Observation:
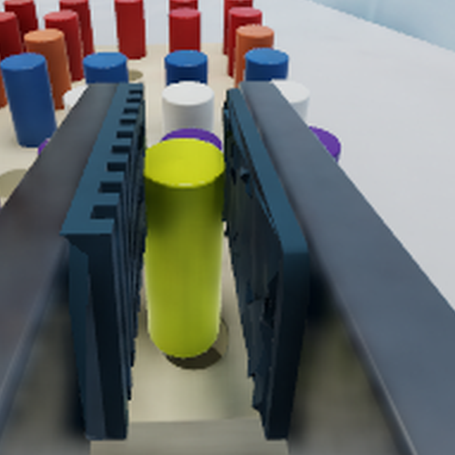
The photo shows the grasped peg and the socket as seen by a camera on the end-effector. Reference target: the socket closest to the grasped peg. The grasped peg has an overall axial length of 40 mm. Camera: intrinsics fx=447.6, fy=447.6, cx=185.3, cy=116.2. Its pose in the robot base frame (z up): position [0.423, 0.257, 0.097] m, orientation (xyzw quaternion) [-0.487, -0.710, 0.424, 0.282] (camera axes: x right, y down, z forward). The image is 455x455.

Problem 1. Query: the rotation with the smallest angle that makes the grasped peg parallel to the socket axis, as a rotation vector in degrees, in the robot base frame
[0, 1, 0]
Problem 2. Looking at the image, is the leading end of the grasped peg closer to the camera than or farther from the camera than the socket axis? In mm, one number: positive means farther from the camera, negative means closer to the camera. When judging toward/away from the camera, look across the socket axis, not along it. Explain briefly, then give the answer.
Bottom at (183, 326), socket at (193, 335)
Gap along the axis ≈ 0.4 mm
Pushed straight in, it lands at (183, 327)
Its miss has a component of 7.8 px farther from the camera
Scale that way ≈ 4.46 px/mm
Offset = 7.8 / 4.46 = 1.7 mm
Answer: 1.7
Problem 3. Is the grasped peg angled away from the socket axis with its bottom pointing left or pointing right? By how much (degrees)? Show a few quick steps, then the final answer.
Bottom at (183, 326)
30 mm back along its center line: (183, 209)
If it were straight, that would be at (181, 211)
The difference has a component of 1.8 px right
At about 5.82 px/mm, that's 1.8 / 5.82 = 0.3 mm
Its back end leans asin(0.3 / 30) = 1° that way, so its bottom points left
Answer: 1° left
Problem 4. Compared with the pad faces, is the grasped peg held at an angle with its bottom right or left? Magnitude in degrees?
0°
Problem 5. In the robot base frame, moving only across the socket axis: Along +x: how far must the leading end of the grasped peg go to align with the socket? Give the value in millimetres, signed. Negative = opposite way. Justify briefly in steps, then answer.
Move right ≈ 1.9 mm, along [-0.37, 0.93, 0.00]
Move farther from the camera ≈ -1.8 mm, along [-0.93, -0.37, 0.00]
x: 1.9 × -0.37 + -1.8 × -0.93 = 1.0 mm
Answer: 1.0
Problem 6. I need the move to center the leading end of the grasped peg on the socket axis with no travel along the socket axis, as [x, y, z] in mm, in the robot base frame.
[0.9, 2.4, 0.0]
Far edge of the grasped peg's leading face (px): (183, 296)
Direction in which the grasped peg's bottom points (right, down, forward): [0.00, 0.89, 0.46]
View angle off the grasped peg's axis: 37°
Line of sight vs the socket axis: 35°
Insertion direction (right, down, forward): [0.01, 0.88, 0.48]
